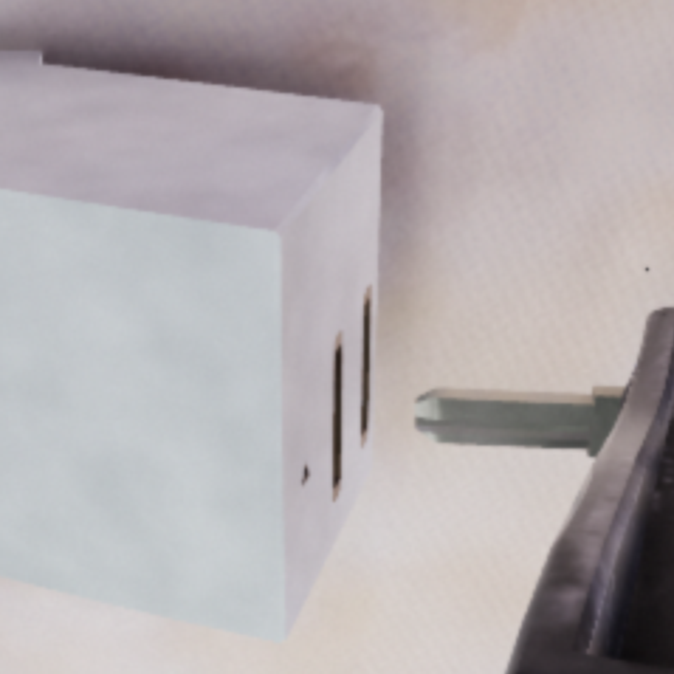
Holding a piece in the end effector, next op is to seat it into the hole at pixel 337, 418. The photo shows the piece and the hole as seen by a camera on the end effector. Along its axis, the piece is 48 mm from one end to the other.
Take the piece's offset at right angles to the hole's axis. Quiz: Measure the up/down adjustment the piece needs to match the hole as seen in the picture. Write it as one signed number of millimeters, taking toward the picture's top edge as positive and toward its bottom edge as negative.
-1.9 mm

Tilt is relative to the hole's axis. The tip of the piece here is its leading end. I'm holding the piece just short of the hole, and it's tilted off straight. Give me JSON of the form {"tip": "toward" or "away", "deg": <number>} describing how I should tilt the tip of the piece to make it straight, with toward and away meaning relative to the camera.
{"tip": "away", "deg": 9}

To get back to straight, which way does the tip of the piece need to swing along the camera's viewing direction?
Away from the camera

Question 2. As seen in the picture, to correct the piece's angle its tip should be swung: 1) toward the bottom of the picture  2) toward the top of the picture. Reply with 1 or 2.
2

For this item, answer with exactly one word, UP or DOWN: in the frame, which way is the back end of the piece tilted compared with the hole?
UP

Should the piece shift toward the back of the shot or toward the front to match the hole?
Toward the back

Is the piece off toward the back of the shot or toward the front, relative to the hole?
Toward the front
